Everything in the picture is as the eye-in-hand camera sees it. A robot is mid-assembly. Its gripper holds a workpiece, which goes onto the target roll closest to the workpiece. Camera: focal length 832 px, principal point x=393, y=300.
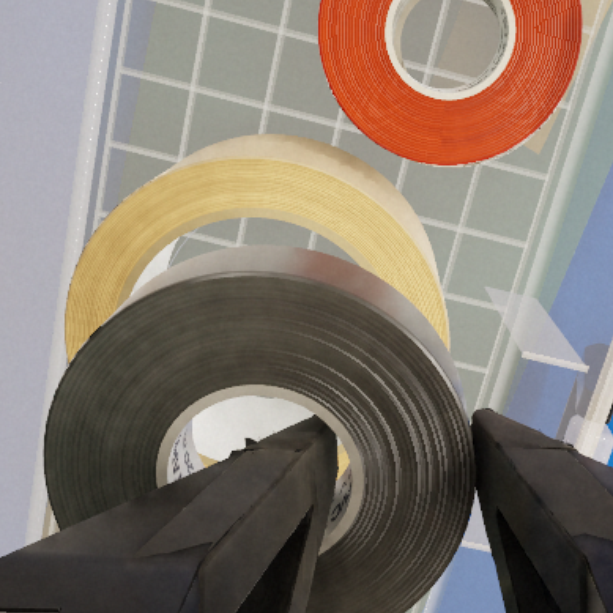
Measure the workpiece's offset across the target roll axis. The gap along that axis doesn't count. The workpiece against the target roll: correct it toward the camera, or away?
away
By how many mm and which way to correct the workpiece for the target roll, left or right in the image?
10 mm left
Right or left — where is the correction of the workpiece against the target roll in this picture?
Left
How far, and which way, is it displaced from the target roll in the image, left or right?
10 mm right
